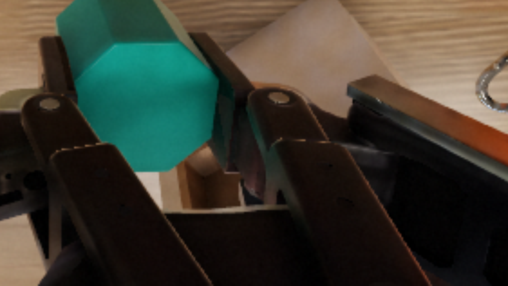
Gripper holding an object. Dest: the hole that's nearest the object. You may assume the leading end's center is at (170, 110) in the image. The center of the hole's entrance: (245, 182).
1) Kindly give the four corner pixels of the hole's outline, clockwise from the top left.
(183, 160), (282, 103), (329, 213), (202, 273)

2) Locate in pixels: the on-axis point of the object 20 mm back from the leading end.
(124, 67)

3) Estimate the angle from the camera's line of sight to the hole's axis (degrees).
48.7

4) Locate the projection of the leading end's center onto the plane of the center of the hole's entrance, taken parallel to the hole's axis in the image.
(250, 186)

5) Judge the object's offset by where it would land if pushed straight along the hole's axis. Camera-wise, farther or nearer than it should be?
Nearer

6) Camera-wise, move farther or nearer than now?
Farther

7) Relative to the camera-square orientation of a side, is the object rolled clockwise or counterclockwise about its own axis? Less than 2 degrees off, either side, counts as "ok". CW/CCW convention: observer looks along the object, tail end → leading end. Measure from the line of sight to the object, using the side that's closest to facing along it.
clockwise

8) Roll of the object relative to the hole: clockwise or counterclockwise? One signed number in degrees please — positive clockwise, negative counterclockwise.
-11.3

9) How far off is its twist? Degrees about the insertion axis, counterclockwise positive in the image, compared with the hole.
+11.3
